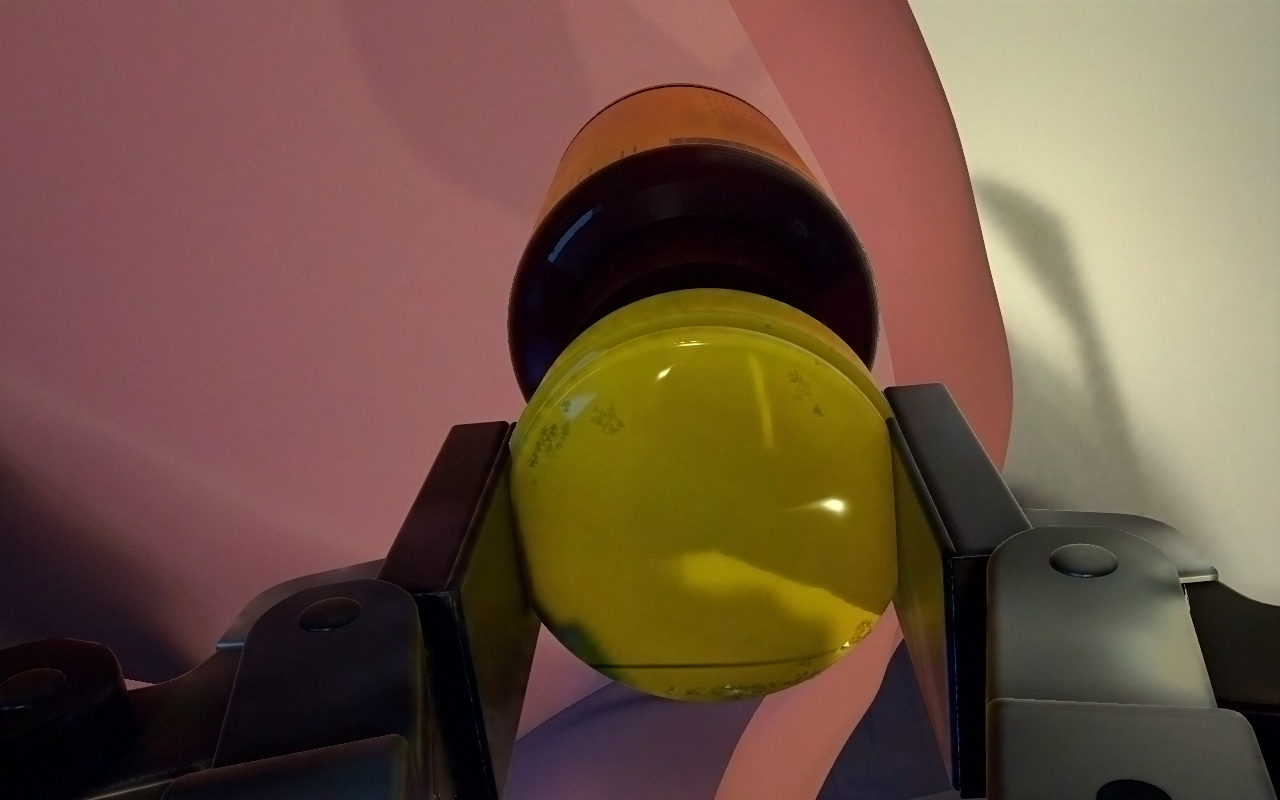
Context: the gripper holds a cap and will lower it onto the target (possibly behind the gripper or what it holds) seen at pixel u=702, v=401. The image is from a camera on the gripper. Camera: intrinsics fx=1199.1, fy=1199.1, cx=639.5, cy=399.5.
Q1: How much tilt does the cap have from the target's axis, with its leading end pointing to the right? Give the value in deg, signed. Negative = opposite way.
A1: +3.0

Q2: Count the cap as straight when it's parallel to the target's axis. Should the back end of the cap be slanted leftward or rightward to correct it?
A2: It should be slanted rightward.

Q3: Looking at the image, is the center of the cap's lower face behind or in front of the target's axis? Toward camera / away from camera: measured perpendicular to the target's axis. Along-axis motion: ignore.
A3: Behind

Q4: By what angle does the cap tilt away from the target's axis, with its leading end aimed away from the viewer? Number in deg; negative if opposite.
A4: +1.4

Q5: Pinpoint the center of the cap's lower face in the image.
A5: (707, 471)

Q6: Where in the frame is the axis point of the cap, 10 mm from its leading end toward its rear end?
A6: (706, 510)

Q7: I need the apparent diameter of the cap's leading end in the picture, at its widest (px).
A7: 377

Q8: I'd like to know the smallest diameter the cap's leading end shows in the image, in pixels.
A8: 347

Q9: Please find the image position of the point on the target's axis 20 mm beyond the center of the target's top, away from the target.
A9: (711, 474)

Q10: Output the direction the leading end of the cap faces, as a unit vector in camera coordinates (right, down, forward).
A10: [0.06, -0.33, 0.94]

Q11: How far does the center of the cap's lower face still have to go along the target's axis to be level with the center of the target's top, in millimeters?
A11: 7.6 mm

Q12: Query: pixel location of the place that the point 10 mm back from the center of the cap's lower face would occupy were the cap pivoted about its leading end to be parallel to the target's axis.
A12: (712, 512)

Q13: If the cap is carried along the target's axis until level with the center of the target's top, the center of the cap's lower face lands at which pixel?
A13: (704, 444)
